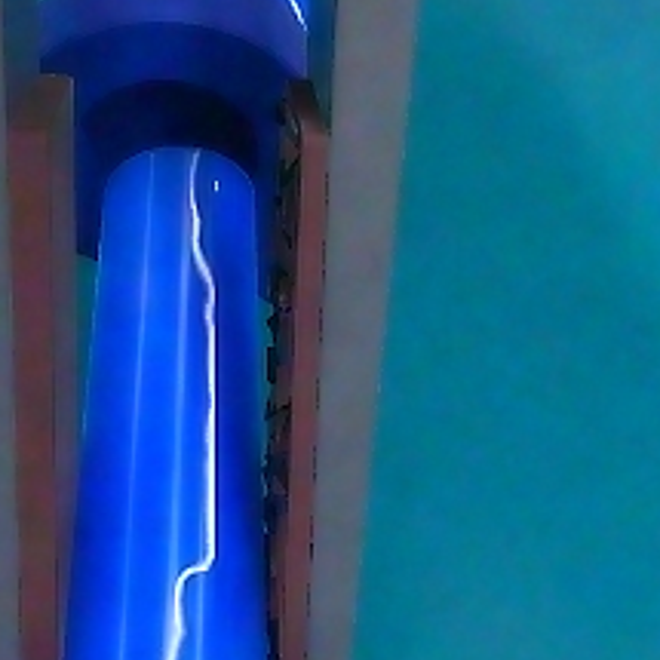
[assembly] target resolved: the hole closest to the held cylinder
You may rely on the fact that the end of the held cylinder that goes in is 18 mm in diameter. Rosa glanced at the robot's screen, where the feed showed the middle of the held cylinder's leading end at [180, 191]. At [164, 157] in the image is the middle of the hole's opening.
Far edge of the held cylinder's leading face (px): [179, 239]
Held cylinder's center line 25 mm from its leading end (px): [174, 366]
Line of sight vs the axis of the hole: 38 degrees
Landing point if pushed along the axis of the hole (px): [180, 178]
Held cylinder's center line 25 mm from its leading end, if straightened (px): [178, 344]
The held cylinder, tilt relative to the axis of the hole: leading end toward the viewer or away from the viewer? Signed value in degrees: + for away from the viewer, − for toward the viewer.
-8
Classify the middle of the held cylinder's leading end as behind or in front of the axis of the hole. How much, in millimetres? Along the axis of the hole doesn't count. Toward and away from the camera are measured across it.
3.2 mm behind
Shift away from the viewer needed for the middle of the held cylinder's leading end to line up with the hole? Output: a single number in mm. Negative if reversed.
-3.2
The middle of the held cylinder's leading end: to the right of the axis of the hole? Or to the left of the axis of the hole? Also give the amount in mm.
2.0 mm right
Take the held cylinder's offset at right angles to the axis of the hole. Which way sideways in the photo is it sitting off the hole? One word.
right
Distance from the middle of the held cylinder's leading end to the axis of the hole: 3.8 mm
